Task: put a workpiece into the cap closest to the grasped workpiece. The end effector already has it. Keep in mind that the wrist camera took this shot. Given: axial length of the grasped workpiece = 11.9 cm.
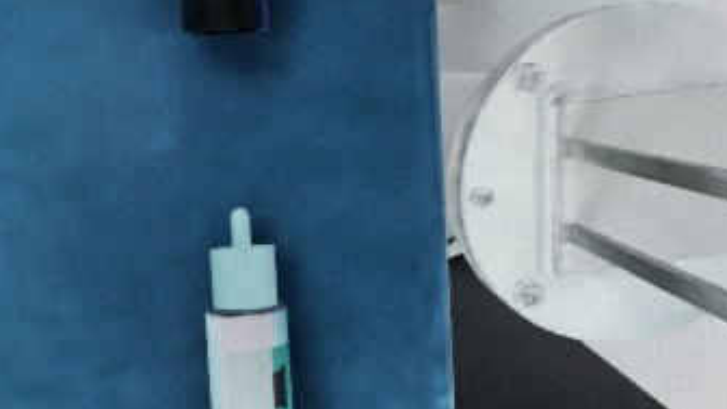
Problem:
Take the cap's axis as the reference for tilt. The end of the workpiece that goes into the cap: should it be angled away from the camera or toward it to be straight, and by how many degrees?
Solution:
Toward the camera, 11.7°
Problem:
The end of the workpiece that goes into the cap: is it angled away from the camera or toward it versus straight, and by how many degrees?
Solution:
Away from the camera, 11.7°
